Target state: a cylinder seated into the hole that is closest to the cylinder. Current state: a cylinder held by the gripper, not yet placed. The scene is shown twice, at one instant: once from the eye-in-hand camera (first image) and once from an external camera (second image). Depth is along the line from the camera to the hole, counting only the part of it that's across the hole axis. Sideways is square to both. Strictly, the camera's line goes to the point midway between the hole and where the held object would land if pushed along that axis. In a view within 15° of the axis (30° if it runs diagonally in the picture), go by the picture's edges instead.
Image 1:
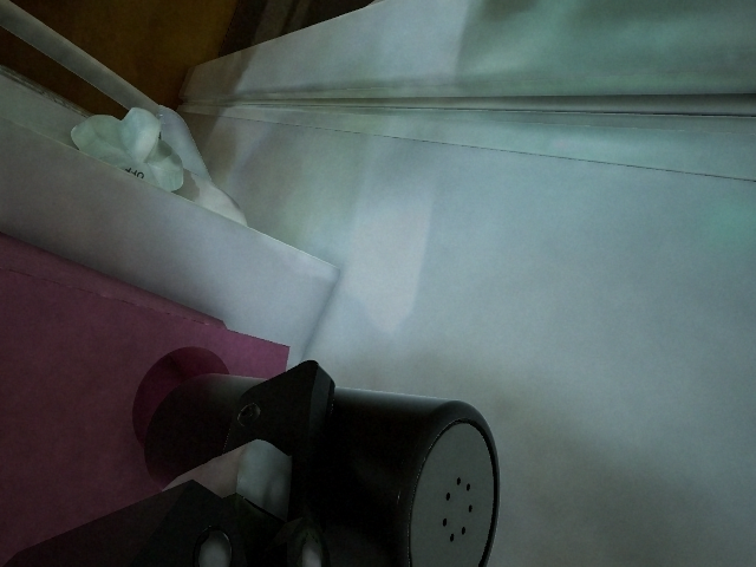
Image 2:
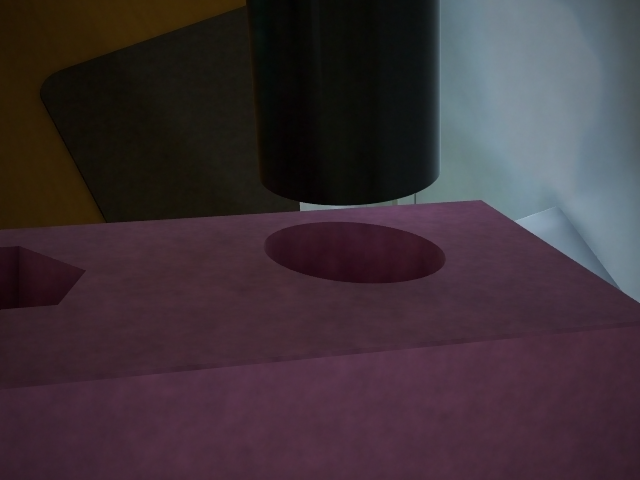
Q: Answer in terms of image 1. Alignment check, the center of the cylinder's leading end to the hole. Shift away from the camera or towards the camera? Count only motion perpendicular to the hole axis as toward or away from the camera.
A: Away

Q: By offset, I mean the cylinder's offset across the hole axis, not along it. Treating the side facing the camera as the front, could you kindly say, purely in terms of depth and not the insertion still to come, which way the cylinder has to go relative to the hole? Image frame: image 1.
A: Toward the back

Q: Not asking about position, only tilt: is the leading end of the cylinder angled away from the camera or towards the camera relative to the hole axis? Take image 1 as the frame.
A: Away

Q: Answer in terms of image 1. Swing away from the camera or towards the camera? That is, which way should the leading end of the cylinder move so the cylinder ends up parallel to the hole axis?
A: Towards
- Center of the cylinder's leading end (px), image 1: [205, 434]
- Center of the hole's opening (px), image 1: [187, 402]
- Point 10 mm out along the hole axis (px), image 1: [206, 406]
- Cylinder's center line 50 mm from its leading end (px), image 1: [313, 466]
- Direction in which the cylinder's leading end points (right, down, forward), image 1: [-0.77, 0.05, 0.63]
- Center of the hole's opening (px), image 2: [354, 250]
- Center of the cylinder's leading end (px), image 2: [349, 172]
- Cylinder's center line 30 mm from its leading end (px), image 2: [344, 32]
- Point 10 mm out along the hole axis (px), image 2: [358, 207]
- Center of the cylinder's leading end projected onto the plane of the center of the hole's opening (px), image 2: [342, 265]
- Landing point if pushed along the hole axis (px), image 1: [166, 425]
